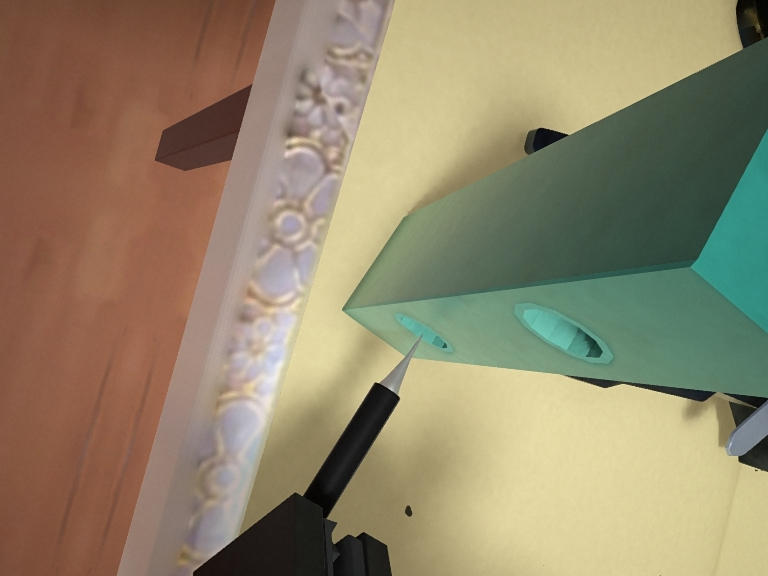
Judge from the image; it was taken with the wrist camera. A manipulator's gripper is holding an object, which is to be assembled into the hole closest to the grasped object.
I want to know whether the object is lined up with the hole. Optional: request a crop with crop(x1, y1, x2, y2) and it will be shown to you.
crop(330, 270, 530, 470)
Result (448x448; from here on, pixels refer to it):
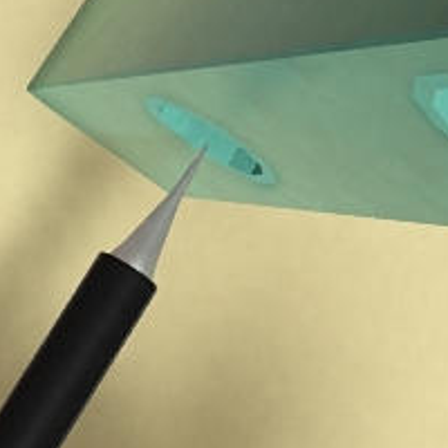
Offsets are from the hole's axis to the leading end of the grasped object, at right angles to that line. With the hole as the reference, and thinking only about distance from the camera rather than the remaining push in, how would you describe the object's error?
Closer to the camera than the target
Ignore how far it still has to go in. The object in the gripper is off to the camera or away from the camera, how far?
To the camera, 3 mm.
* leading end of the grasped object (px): [208, 142]
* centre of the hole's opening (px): [209, 140]
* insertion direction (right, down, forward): [0.54, -0.81, 0.23]
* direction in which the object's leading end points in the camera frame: [0.53, -0.81, 0.23]
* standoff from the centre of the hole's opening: 1 mm
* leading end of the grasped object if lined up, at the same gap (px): [205, 148]
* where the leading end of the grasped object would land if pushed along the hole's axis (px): [213, 135]
